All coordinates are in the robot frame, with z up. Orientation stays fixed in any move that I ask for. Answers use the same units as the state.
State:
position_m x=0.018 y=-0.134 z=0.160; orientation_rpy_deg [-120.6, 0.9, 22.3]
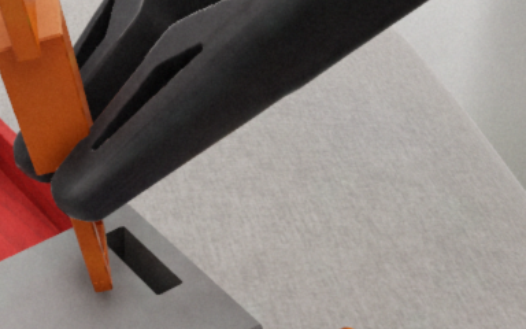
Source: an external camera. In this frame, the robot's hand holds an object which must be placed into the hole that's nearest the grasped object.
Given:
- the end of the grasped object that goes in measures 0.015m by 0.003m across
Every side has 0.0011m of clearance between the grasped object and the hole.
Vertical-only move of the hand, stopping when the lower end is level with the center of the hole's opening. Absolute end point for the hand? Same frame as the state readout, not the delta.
x=0.018 y=-0.134 z=0.158
